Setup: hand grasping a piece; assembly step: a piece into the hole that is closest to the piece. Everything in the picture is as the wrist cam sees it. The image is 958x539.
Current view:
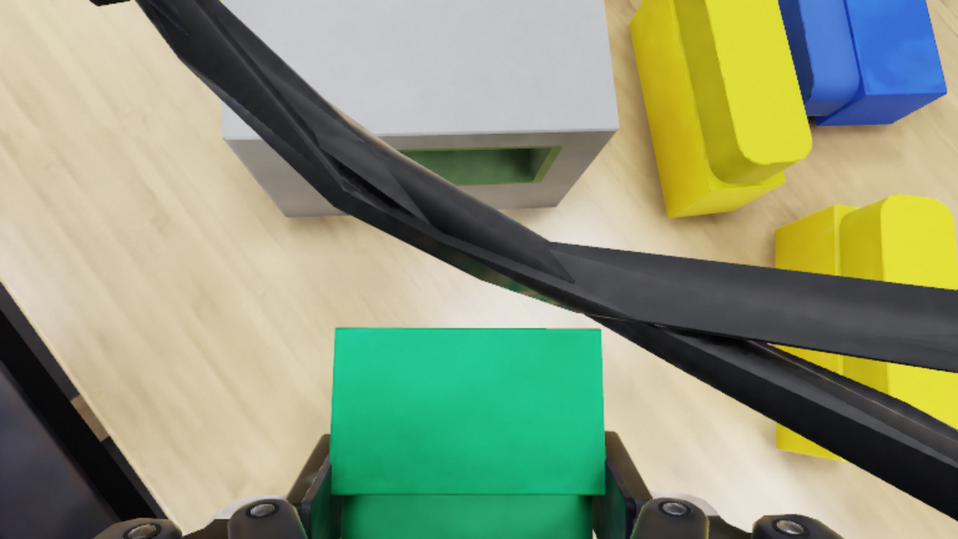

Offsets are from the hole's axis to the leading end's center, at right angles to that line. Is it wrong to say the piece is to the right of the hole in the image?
No
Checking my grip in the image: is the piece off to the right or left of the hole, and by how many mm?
Right, 3 mm
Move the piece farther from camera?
Yes
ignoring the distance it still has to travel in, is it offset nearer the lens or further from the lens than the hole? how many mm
nearer the lens, 33 mm
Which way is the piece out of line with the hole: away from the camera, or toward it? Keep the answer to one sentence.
It is out of line toward the camera.
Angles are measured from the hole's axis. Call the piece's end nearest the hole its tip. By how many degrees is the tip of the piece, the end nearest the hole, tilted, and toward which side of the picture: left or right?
4.2° to the right
